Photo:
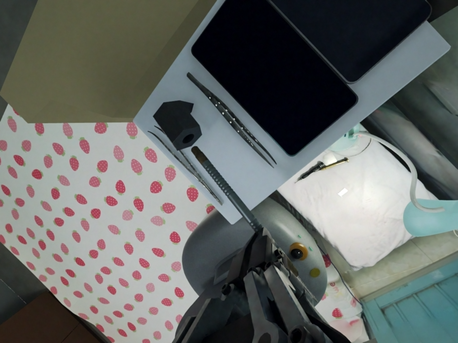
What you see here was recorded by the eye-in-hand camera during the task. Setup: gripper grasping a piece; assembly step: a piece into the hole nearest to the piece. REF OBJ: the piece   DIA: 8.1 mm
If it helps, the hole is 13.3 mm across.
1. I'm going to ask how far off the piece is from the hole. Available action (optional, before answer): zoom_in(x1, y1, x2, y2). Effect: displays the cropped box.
zoom_in(140, 100, 240, 200)
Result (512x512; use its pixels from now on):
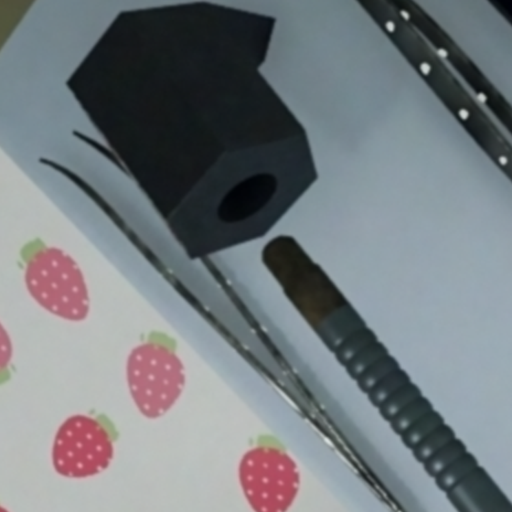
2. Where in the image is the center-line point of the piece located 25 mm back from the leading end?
(357, 348)
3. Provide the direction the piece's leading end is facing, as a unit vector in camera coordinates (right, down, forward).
[-0.63, -0.76, 0.16]
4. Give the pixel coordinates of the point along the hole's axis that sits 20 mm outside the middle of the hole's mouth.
(306, 276)
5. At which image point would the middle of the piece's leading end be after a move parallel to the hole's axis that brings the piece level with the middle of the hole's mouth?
(232, 189)
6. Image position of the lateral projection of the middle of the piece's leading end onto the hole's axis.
(288, 251)
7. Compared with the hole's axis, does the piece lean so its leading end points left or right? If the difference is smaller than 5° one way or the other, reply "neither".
neither
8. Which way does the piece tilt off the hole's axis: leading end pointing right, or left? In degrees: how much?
1.5° left
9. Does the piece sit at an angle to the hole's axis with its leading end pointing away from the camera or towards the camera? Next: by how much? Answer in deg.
3.6° towards
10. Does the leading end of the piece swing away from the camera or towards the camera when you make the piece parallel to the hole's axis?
Away
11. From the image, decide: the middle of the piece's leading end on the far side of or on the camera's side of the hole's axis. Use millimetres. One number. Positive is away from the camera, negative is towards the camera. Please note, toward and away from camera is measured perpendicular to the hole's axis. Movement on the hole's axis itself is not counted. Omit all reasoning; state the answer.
-6
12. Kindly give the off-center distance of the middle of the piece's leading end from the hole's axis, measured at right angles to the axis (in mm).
6
